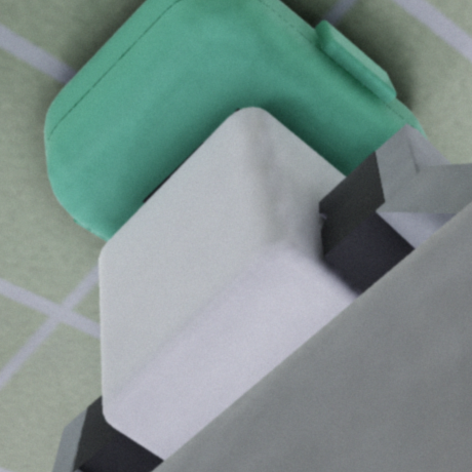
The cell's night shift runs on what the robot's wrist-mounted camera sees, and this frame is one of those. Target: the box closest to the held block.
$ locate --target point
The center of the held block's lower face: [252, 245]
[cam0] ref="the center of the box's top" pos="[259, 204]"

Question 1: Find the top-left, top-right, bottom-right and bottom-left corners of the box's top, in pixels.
[225, 23], [453, 204], [286, 348], [48, 204]
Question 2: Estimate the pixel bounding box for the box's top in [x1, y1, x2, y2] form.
[48, 23, 453, 348]
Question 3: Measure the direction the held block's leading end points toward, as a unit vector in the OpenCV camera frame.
[-0.13, -0.53, 0.84]
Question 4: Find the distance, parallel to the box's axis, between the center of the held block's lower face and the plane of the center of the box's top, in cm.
0.53 cm
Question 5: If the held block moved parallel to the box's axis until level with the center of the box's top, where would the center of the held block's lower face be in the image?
[247, 222]
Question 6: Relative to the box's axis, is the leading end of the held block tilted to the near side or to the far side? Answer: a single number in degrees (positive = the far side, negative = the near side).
7
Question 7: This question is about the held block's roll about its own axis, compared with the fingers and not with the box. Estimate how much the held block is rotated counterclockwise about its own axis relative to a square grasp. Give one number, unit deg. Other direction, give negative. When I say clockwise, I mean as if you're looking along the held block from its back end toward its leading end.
2
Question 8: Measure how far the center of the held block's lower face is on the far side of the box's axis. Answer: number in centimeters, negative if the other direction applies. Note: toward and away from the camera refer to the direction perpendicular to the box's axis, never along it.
0.26
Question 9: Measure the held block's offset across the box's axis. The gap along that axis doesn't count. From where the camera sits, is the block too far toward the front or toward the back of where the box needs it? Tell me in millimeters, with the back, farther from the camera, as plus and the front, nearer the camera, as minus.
+2.6 mm
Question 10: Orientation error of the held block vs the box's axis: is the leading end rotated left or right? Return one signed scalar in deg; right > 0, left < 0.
2
